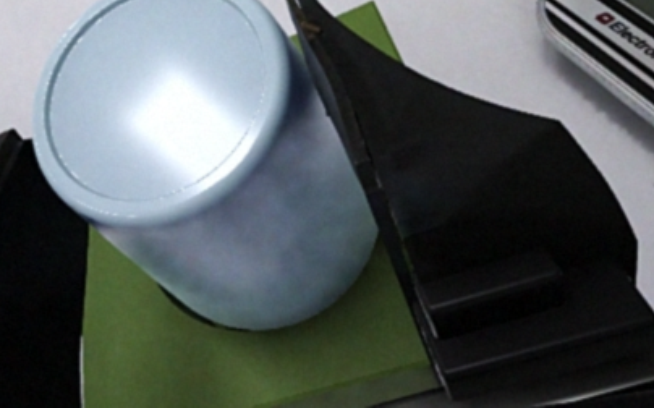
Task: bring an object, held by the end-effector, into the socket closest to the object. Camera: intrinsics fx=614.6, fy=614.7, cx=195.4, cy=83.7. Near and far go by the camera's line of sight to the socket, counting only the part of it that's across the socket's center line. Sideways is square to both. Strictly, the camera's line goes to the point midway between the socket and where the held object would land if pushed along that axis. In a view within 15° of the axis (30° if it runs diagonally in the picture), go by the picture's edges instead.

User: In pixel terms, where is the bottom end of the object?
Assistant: (254,197)

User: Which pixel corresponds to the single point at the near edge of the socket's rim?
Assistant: (337,289)

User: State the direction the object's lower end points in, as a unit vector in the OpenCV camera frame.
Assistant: [0.34, 0.43, 0.84]

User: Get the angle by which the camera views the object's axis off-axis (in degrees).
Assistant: 22

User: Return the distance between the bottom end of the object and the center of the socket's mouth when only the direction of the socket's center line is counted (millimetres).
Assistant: 7

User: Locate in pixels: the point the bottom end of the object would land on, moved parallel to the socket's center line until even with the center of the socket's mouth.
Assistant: (263,207)

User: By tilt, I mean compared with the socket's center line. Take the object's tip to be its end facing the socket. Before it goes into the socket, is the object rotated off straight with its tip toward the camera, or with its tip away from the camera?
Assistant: It's rotated with its tip away from the camera.

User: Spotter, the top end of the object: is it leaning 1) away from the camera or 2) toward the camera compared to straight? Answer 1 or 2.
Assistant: 2

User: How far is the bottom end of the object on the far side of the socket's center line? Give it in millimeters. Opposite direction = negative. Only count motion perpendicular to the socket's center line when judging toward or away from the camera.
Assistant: -6

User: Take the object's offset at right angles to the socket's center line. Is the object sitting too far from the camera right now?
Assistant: No
